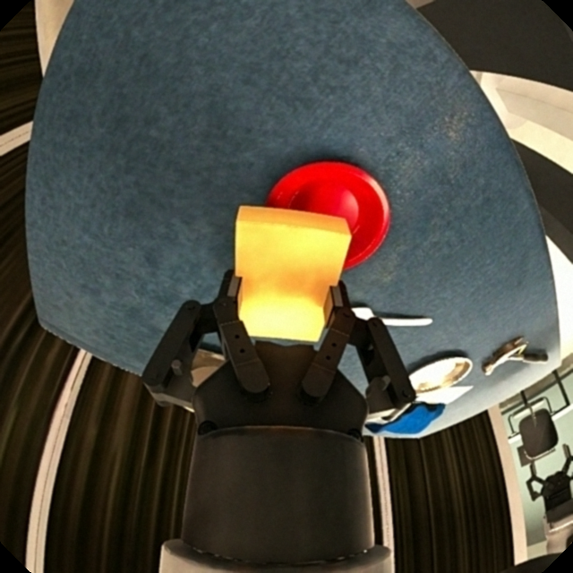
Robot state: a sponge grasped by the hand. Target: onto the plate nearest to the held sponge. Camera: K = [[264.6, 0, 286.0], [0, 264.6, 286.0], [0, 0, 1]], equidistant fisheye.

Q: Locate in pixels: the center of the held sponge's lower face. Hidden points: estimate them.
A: (285, 272)
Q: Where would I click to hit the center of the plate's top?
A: (327, 223)
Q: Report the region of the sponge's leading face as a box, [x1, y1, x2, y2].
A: [239, 204, 346, 321]
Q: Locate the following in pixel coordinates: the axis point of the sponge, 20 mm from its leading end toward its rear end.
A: (284, 289)
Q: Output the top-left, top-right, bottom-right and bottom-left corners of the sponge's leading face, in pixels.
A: (239, 204), (346, 216), (318, 321), (240, 314)
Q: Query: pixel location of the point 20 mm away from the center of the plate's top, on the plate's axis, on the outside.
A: (331, 238)
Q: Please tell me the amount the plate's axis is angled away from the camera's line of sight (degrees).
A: 31.3 deg
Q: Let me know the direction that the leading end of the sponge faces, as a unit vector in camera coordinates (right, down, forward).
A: [0.02, -0.65, 0.76]
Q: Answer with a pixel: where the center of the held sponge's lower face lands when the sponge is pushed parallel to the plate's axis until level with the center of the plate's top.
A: (285, 254)
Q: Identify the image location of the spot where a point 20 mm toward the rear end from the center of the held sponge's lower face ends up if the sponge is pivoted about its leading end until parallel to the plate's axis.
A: (285, 291)
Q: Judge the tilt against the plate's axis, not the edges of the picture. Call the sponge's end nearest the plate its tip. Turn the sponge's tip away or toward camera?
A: toward
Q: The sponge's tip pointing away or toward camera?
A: away
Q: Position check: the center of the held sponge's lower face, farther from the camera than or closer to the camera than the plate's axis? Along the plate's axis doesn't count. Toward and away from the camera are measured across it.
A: Farther
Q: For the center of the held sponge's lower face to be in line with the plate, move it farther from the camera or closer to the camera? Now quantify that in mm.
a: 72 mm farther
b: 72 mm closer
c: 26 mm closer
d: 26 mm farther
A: c
